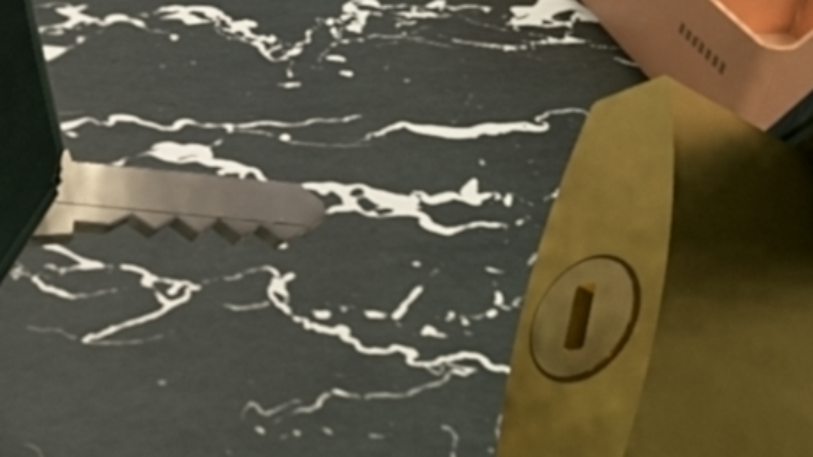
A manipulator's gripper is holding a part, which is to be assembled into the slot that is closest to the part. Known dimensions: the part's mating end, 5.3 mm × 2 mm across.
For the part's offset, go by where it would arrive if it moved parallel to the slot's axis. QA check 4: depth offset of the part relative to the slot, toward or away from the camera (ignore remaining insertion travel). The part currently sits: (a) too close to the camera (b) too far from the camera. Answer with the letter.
a
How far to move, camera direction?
3.8 mm away from the camera.
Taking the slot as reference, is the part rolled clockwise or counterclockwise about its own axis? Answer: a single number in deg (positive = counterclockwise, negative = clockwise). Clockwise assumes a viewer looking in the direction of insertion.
12
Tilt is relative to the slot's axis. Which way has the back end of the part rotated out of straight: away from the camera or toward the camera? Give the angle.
Toward the camera, 9°
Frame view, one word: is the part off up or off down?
down
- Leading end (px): (319, 212)
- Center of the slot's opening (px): (580, 316)
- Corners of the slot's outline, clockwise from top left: (575, 285), (596, 281), (584, 349), (563, 352)
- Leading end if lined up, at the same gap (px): (315, 179)
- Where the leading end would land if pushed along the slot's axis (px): (595, 353)
